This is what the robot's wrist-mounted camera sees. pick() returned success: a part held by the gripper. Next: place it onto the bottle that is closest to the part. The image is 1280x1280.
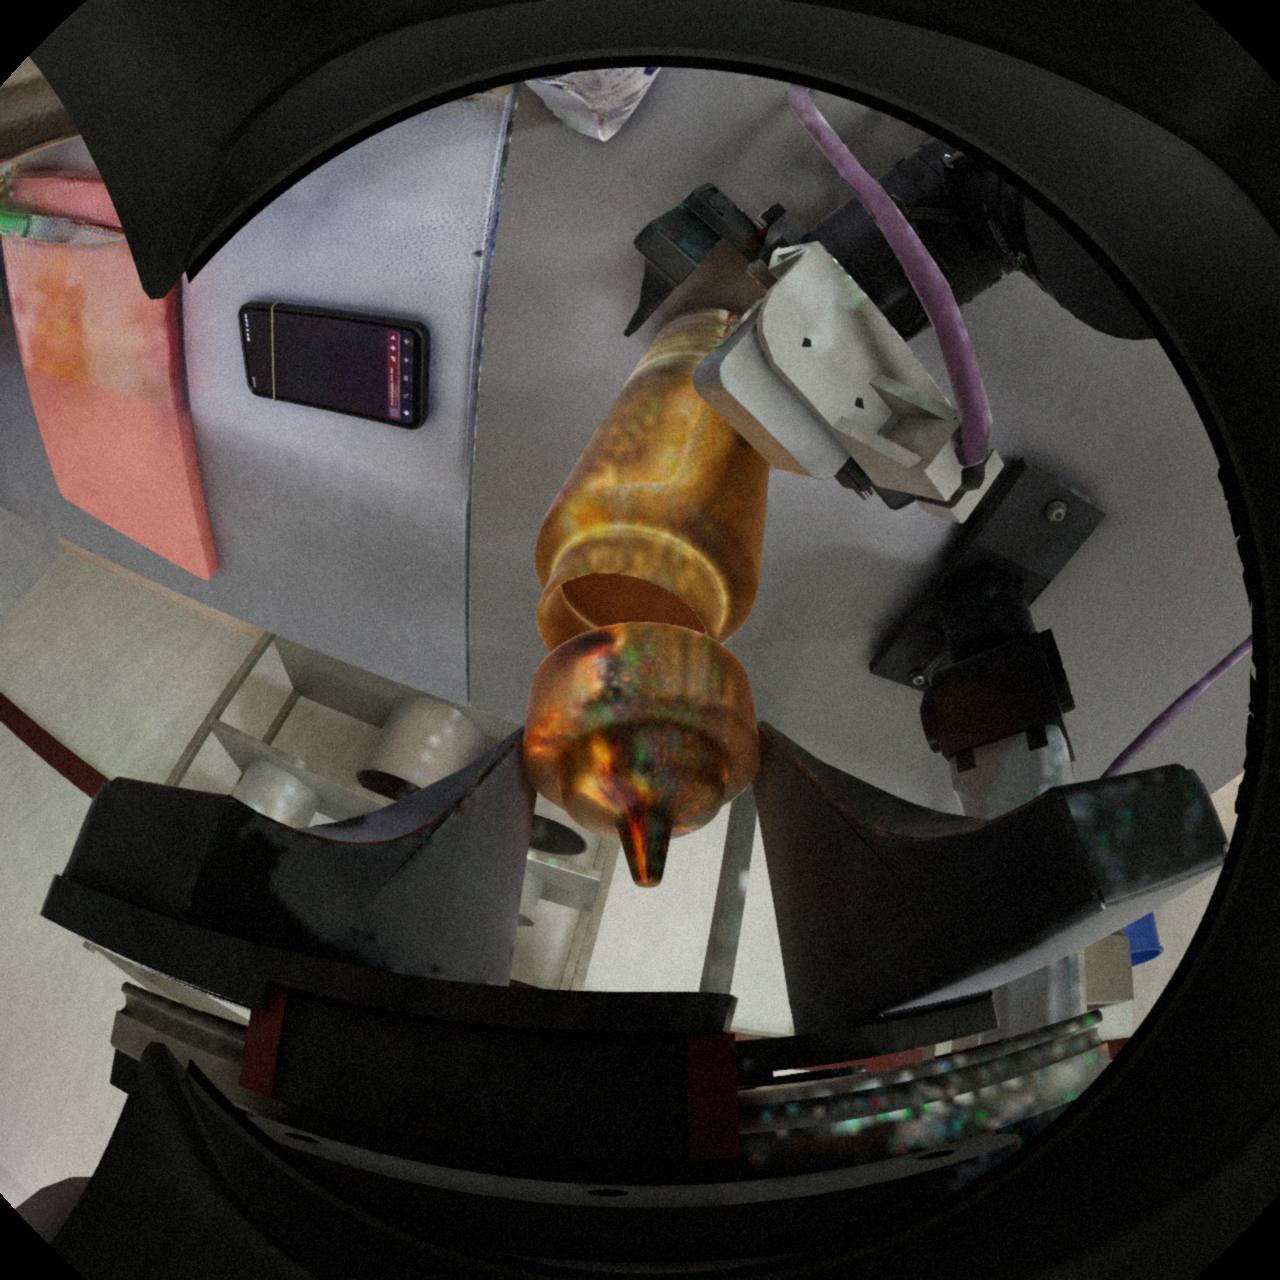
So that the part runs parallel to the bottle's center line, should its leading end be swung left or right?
right

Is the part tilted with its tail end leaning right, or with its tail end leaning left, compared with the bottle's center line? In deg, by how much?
12° right

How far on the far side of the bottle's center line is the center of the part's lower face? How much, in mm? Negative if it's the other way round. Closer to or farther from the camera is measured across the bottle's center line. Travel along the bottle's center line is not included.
+0.4

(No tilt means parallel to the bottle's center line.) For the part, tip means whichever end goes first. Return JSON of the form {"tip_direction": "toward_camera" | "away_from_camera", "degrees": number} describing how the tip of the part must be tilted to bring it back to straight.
{"tip_direction": "toward_camera", "degrees": 6}
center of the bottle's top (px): [622, 641]
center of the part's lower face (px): [640, 703]
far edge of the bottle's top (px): [609, 693]
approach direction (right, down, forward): [0.21, -0.72, 0.66]
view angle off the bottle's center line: 49°
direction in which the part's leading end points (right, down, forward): [-0.02, -0.69, 0.72]
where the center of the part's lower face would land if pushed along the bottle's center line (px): [654, 651]
